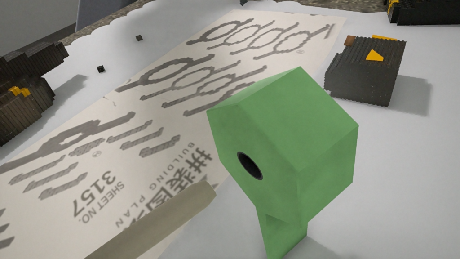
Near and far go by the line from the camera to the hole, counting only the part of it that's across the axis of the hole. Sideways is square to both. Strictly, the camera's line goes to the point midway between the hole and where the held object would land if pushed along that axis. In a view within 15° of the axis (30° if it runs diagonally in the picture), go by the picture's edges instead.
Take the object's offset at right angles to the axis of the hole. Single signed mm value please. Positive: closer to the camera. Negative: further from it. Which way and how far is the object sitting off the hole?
-5.7
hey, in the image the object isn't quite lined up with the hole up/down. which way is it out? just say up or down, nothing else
up
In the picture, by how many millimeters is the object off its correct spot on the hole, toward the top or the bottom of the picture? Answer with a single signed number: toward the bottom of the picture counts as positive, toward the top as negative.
-1.8 mm
